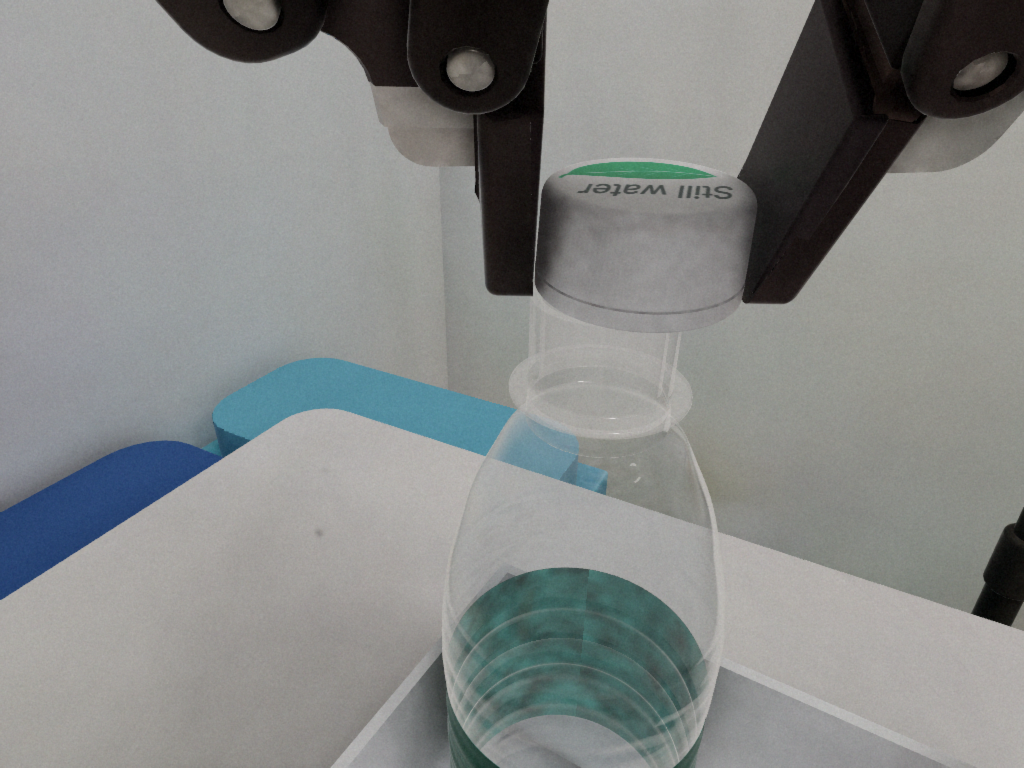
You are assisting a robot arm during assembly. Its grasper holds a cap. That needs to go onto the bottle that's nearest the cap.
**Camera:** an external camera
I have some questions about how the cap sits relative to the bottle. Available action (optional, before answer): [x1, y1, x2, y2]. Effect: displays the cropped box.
[430, 60, 800, 430]
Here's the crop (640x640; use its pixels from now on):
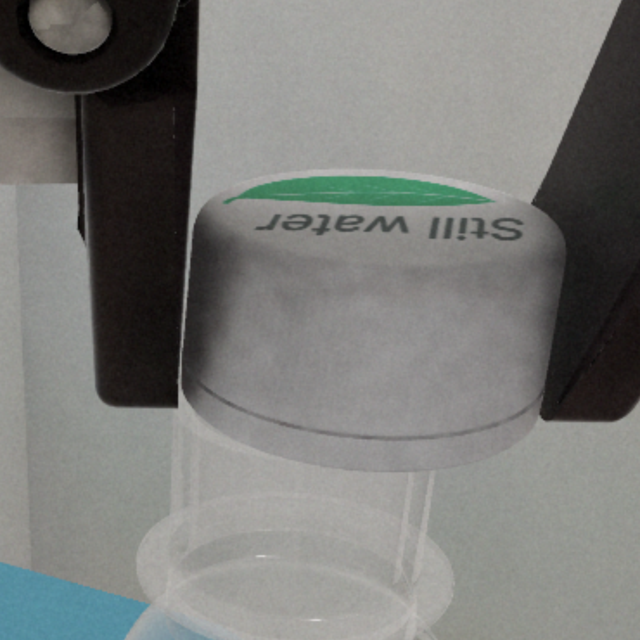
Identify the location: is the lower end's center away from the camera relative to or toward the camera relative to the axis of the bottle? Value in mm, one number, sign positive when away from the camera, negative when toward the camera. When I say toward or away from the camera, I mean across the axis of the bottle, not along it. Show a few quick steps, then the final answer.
Lower end at [356, 388], bottle at [306, 406]
Gap along the axis ≈ 2.6 mm
Pushed straight on, it lands at [353, 414]
Its miss has a component of 4.2 px toward the camera
Scale that way ≈ 3.91 px/mm
Offset = 4.2 / 3.91 = 1.1 mm
So: -1.1
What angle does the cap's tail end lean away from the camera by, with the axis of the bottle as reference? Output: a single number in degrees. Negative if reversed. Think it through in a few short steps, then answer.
If it were straight, the cap would be seen about 70° from end-on
It's seen about 66° from end-on
Its tail end leans 70 - 66 = 4° toward the camera, so its lower end points away from the camera
So: -4
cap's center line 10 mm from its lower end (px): [369, 284]
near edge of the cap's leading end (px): [351, 472]
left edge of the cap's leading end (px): [182, 373]
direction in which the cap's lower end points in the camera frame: [-0.01, 0.84, 0.55]
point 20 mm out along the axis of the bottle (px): [324, 190]
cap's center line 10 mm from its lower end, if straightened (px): [367, 282]
